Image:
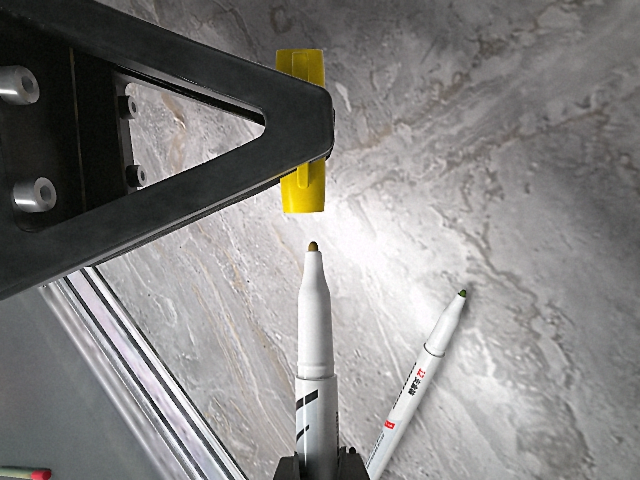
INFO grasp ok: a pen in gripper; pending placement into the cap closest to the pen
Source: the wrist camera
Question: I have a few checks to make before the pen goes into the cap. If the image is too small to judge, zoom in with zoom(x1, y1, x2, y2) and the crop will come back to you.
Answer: zoom(230, 180, 410, 360)
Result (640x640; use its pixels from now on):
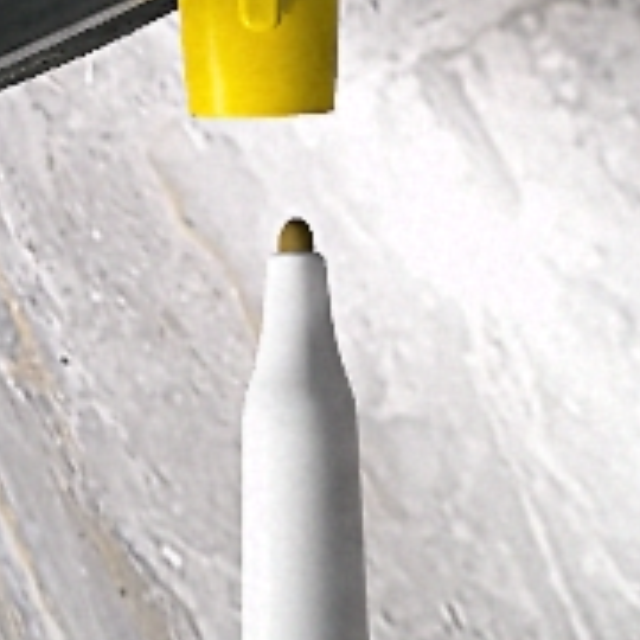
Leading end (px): (295, 216)
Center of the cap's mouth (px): (262, 112)
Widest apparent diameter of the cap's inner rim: 128 px
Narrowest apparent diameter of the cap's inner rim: 9 px
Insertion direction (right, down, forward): [-0.02, -0.99, -0.14]
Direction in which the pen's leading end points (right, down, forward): [-0.03, -0.99, 0.14]
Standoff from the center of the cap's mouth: 6.9 mm
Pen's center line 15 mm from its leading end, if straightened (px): (300, 423)
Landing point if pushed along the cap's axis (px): (293, 118)

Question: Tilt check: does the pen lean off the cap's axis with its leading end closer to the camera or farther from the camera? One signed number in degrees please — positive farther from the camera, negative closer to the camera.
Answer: 16

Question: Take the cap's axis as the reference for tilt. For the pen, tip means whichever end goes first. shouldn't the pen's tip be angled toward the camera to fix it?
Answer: yes

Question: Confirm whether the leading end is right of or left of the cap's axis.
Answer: Right

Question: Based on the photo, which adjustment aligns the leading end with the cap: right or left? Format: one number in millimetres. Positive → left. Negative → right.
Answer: 2.2

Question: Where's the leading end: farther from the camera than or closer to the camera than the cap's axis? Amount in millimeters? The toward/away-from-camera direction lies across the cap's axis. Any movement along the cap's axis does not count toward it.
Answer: Unclear from this view: somewhere between 16.0 mm closer and 0.0 mm. A closer look or another angle would help.
